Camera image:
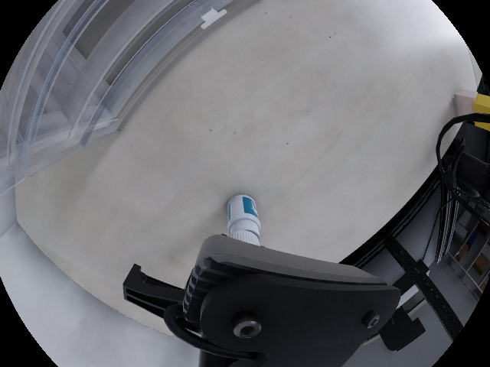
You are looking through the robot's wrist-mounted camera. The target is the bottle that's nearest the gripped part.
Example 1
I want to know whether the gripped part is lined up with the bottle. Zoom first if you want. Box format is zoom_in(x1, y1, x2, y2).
zoom_in(200, 180, 300, 280)
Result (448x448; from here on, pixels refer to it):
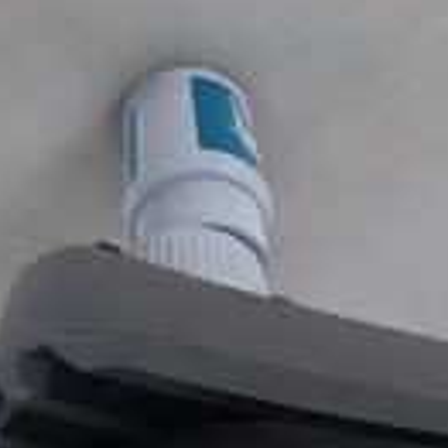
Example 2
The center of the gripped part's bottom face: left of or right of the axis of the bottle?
Left
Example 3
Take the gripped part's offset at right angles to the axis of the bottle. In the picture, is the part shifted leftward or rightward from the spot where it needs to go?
It's shifted leftward.
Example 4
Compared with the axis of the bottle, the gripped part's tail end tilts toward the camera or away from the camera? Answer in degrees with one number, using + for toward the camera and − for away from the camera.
+2.8
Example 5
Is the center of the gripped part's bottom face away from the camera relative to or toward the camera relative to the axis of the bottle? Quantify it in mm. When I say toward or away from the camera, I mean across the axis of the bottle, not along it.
Away, 2.0 mm
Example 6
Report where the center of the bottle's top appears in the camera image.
(204, 273)
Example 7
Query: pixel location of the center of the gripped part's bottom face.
(187, 286)
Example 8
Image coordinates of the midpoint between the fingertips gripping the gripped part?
(182, 302)
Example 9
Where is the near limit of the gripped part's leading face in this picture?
(180, 225)
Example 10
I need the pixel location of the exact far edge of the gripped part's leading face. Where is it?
(193, 339)
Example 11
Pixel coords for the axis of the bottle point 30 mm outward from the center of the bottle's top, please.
(215, 371)
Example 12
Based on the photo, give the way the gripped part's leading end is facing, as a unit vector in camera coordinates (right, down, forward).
[-0.07, -0.37, 0.93]
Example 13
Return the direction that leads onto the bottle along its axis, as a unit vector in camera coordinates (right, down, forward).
[-0.08, -0.42, 0.91]
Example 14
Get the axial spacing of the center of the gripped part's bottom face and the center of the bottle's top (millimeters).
1.4 mm
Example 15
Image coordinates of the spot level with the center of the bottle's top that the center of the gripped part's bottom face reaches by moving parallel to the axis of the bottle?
(186, 281)
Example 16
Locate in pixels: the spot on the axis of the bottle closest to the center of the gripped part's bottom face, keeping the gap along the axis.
(204, 277)
